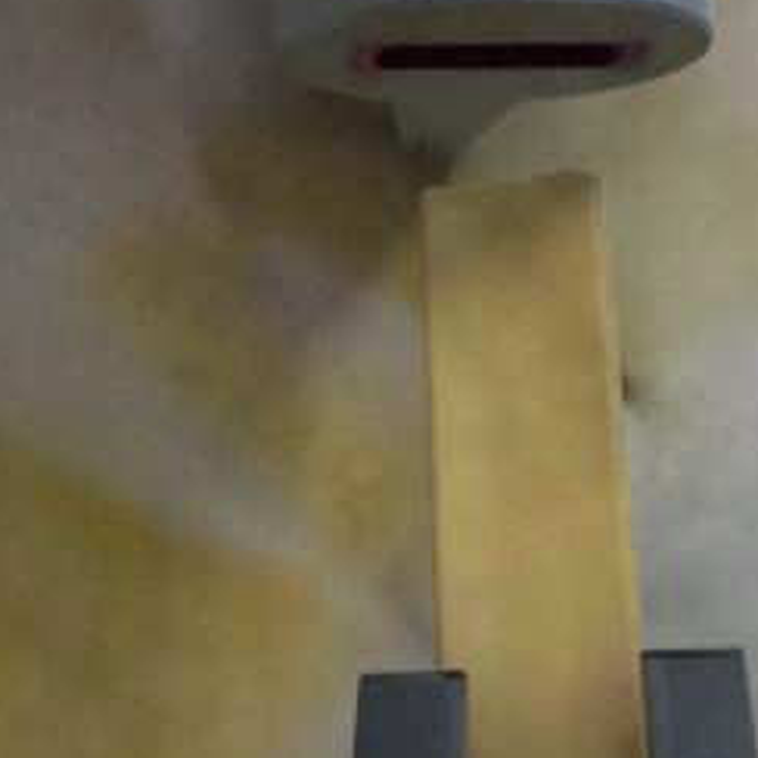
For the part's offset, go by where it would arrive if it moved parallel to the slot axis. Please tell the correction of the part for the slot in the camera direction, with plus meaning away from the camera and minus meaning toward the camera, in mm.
-3.3 mm

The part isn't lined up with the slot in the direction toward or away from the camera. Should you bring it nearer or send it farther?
Nearer

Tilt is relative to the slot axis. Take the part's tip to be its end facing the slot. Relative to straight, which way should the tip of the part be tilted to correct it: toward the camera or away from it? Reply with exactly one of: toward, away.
toward

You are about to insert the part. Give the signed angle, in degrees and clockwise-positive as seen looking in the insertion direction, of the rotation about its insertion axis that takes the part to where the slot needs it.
+17°

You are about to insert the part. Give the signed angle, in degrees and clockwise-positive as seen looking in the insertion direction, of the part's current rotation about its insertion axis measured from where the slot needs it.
-17°

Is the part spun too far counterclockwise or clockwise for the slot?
Counterclockwise
